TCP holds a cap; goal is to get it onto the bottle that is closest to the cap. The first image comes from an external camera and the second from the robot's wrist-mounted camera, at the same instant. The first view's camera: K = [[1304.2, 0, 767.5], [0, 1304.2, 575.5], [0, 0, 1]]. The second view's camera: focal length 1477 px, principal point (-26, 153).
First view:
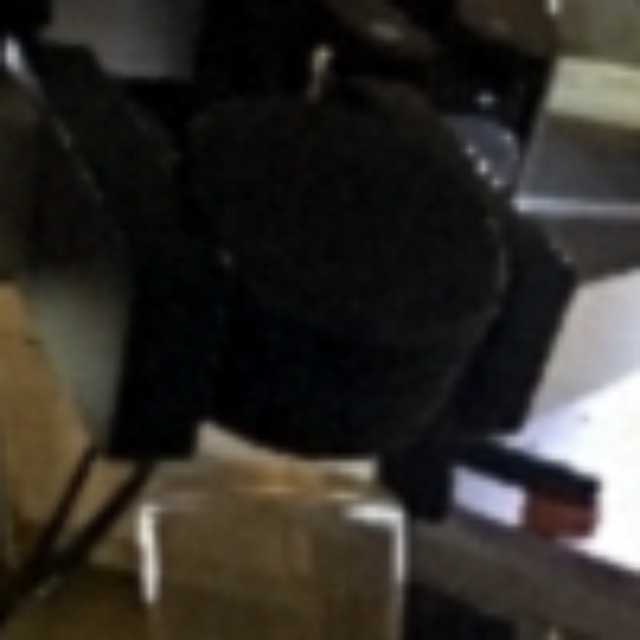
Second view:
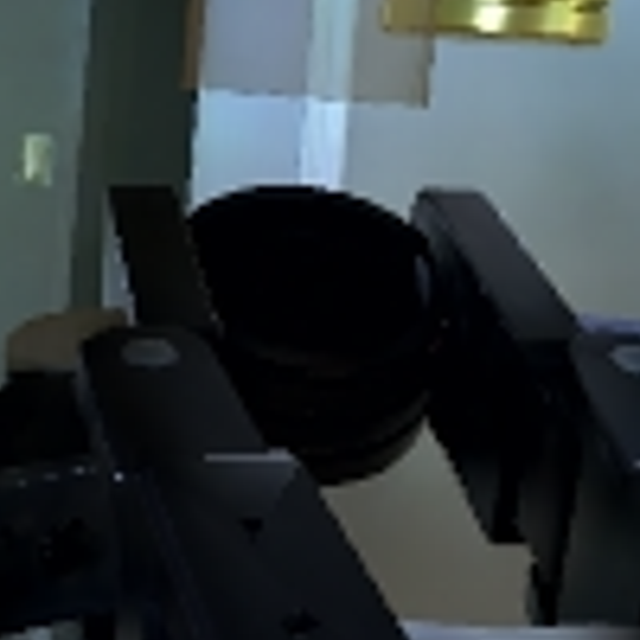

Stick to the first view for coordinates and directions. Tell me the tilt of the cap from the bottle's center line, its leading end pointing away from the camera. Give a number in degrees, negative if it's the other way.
29
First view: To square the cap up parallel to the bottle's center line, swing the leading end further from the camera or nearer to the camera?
nearer
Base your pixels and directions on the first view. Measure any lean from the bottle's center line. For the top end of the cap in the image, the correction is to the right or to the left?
left
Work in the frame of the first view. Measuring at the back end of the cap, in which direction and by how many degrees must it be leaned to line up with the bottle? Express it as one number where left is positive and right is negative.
+15°
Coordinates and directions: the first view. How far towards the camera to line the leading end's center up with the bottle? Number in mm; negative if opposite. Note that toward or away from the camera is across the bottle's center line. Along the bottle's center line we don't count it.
1
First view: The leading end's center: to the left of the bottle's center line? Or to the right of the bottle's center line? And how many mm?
right, 2 mm
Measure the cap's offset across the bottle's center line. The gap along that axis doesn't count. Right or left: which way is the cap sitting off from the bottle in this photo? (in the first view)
right
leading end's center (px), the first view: (296, 341)
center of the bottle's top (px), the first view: (277, 510)
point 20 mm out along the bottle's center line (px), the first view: (275, 322)
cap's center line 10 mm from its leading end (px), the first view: (326, 271)
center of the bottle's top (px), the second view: (302, 97)
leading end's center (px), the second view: (307, 268)
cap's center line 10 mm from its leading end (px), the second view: (296, 338)
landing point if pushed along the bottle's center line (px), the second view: (322, 98)
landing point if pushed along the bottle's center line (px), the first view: (296, 506)
